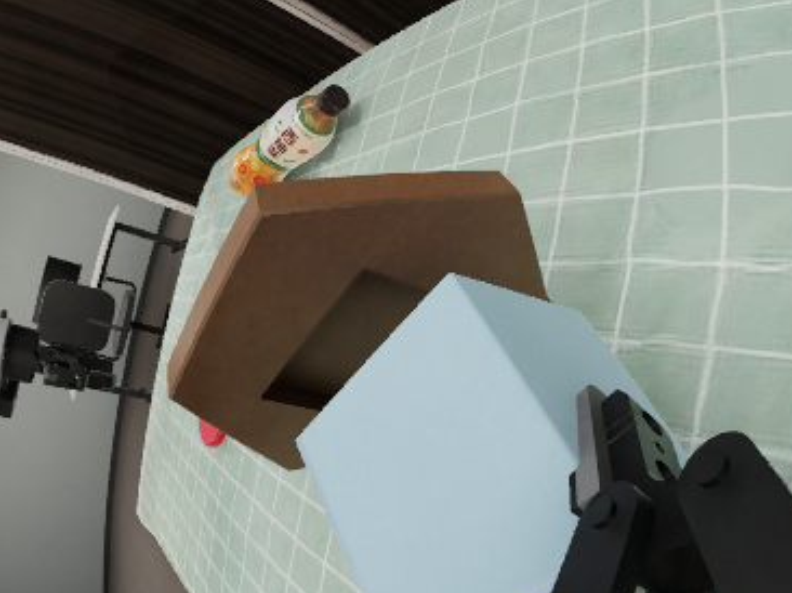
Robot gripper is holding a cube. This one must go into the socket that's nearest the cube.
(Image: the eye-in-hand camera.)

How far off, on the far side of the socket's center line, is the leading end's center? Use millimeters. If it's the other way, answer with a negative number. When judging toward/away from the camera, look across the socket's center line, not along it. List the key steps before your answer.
Leading end at (444, 375), socket at (380, 360)
Gap along the axis ≈ 36.2 mm
Pushed straight in, it lands at (404, 296)
Its miss has a component of 48.6 px toward the camera
Scale that way ≈ 1.79 px/mm
Offset = 48.6 / 1.79 = 27.2 mm
=> -27.2

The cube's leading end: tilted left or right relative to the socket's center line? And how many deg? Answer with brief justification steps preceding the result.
Leading end at (444, 375)
50 mm back along its center line: (530, 522)
If it were straight, that would be at (518, 523)
The difference has a component of 13.1 px right
At about 3.87 px/mm, that's 13.1 / 3.87 = 3.4 mm
Its rear end leans asin(3.4 / 50) = 4° that way, so its leading end points left
=> 4° left

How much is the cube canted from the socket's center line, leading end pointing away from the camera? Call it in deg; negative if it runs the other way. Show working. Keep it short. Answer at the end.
If it were straight, the cube would be seen about 57° from end-on
It's seen about 65° from end-on
Its rear end leans 65 - 57 = 8° away from the camera, so its leading end points toward the camera
=> -8

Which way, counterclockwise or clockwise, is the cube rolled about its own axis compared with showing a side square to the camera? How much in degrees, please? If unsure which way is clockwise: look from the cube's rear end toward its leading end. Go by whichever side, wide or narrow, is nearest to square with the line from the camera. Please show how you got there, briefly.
Across its leading end, its midline runs from (380, 440) to (524, 292)
Square to the camera, that would run from (343, 433) to (544, 316)
So it's rolled about 33° counterclockwise
=> 33° counterclockwise
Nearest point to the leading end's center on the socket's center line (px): (412, 437)
